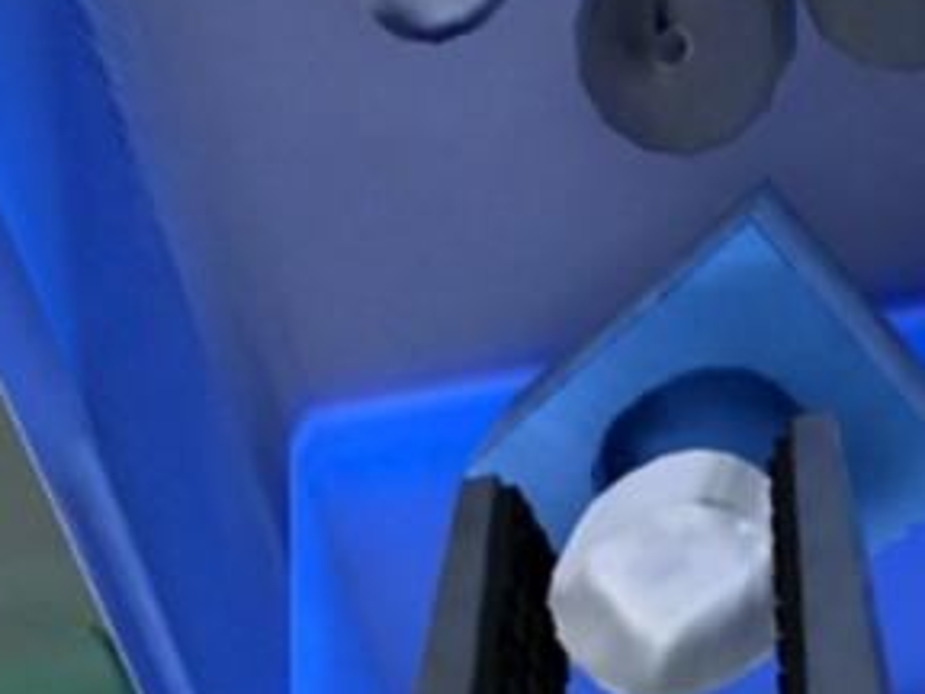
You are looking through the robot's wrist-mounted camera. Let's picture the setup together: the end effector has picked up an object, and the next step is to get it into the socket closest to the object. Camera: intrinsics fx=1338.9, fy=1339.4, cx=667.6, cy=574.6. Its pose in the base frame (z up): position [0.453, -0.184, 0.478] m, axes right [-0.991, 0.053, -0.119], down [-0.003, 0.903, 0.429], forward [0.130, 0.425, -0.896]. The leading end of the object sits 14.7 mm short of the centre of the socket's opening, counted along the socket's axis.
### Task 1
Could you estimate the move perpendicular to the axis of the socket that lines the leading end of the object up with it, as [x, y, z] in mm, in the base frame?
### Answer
[-1.1, -4.5, 0.0]
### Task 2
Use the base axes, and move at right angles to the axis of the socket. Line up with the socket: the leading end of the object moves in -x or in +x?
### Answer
-x
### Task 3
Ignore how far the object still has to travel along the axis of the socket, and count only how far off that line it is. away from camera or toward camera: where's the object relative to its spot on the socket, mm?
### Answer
away from camera, 4.6 mm
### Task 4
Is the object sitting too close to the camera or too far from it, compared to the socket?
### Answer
Too far
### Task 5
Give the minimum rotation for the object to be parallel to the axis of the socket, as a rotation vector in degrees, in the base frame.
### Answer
[0, -1, 0]
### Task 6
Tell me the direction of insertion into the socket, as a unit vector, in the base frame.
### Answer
[0.00, 0.00, -1.00]
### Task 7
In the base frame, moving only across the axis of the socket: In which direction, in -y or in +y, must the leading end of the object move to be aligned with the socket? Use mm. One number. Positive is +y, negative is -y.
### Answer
-4.5
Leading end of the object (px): [686, 551]
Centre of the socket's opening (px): [705, 472]
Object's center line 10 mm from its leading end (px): [675, 587]
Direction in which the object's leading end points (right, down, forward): [0.13, -0.43, 0.89]
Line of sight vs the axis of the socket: 22°
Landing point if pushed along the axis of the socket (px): [698, 504]
